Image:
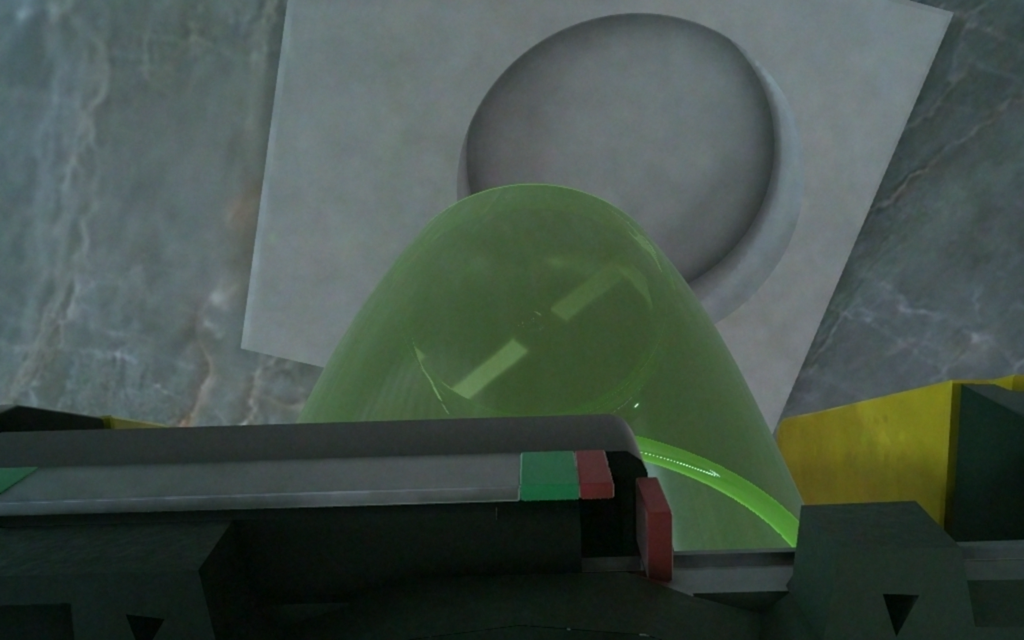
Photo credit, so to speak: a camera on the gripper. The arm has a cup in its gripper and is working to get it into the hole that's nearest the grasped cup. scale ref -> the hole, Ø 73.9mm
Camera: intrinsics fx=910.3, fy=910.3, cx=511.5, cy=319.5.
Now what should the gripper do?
Tilt the cup's back end 8° towards the camera, pivoting on its leading end. Move the cup 23 mm right and 21 mm towards the camera. Then guide it straight in.
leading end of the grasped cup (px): (532, 311)
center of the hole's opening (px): (629, 194)
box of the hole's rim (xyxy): [457, 13, 804, 348]
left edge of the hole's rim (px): (458, 214)
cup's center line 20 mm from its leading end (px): (531, 364)
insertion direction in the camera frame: [0.03, -0.42, 0.91]
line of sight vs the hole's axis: 18°
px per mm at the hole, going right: 4.7
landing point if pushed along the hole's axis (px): (532, 296)
